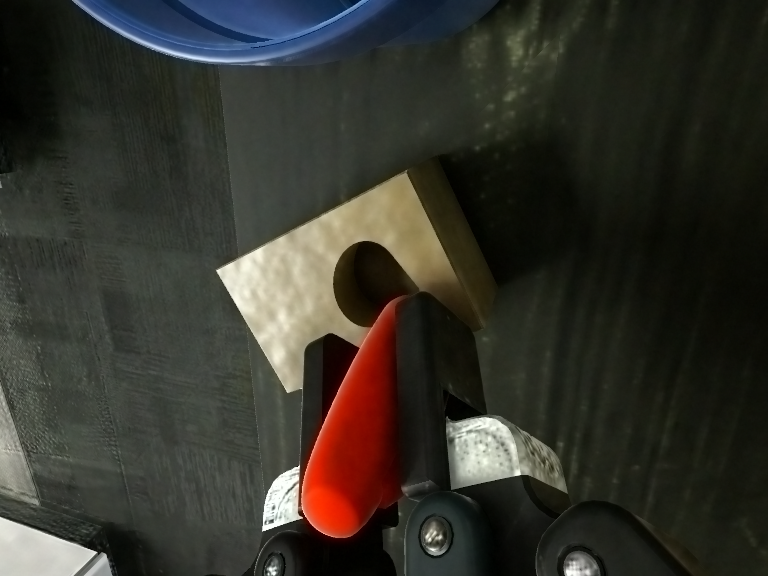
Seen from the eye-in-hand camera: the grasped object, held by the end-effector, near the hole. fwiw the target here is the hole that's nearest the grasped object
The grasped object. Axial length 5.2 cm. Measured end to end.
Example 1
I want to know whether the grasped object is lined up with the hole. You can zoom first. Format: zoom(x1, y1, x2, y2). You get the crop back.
zoom(320, 170, 720, 570)
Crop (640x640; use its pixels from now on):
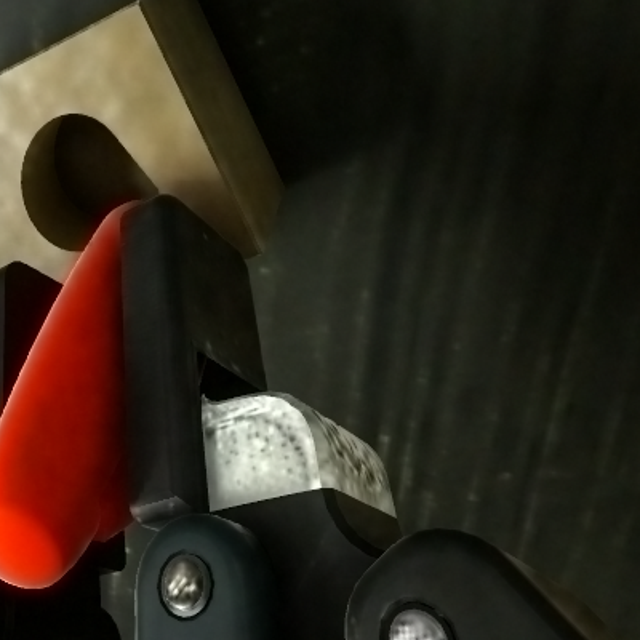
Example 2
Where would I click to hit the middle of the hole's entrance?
(84, 188)
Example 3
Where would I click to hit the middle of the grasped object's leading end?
(157, 261)
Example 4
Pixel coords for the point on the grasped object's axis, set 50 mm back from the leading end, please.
(31, 549)
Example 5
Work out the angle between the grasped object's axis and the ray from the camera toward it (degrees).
38°
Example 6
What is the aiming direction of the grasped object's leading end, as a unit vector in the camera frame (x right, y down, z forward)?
[0.30, -0.49, 0.82]
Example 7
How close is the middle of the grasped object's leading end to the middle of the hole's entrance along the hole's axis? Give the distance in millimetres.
5.3 mm
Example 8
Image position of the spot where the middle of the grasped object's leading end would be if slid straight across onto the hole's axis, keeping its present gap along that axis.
(72, 200)
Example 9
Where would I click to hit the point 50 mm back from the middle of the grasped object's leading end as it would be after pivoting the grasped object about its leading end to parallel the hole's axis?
(20, 492)
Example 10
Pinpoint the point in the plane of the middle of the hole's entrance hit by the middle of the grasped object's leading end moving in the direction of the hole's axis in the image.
(165, 246)
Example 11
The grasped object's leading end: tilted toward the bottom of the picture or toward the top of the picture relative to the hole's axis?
up
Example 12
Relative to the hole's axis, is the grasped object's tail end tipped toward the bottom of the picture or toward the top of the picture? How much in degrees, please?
down, 9°
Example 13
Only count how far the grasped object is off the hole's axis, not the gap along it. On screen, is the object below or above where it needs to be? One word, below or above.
below
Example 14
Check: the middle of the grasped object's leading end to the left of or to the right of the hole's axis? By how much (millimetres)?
right, 13.4 mm
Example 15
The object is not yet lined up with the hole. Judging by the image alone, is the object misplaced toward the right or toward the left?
Toward the right
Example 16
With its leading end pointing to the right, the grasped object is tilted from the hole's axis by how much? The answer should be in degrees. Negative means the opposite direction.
-1
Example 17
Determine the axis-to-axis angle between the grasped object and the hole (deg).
9°
